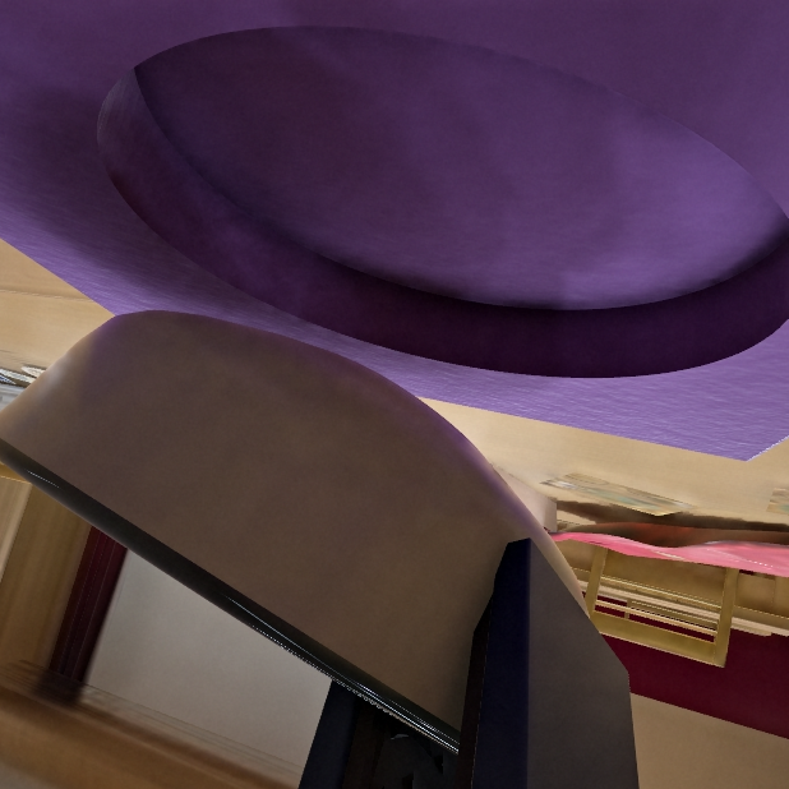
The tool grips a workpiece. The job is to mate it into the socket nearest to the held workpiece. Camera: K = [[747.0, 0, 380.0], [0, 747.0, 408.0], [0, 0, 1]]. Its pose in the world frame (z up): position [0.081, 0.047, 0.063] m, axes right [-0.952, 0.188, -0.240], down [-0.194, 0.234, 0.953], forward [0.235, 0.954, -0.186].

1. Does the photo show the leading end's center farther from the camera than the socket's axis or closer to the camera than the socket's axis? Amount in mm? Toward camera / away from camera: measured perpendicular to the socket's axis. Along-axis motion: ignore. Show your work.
Leading end at [377, 425], socket at [432, 268]
Gap along the axis ≈ 17.1 mm
Pushed straight in, it lands at [402, 325]
Its miss has a component of 61.7 px farther from the camera
Scale that way ≈ 2.29 px/mm
Offset = 61.7 / 2.29 = 26.9 mm
Answer: farther, 26.9 mm
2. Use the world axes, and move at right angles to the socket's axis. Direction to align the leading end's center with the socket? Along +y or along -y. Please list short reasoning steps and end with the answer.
Move right ≈ 2.3 mm, along [-0.97, 0.23, 0.00]
Move farther from the camera ≈ -26.9 mm, along [0.23, 0.97, 0.00]
y: 2.3 × 0.23 + -26.9 × 0.97 = -25.6 mm
Answer: -y
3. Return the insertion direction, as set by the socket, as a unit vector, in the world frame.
[0.00, 0.00, -1.00]
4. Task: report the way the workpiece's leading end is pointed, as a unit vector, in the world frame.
[-0.27, 0.18, -0.95]
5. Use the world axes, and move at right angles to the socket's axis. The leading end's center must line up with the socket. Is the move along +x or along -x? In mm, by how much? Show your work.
Move right ≈ 2.3 mm, along [-0.97, 0.23, 0.00]
Move farther from the camera ≈ -26.9 mm, along [0.23, 0.97, 0.00]
x: 2.3 × -0.97 + -26.9 × 0.23 = -8.4 mm
Answer: -x, 8.4 mm
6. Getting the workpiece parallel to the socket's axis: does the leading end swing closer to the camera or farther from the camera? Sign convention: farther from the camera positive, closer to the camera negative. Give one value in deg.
-7
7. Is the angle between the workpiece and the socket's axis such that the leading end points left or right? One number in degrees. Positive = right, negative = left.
17
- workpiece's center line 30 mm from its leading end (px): [272, 590]
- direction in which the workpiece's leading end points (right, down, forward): [0.51, -0.81, 0.29]
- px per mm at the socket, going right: 7.8
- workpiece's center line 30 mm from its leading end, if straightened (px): [329, 614]
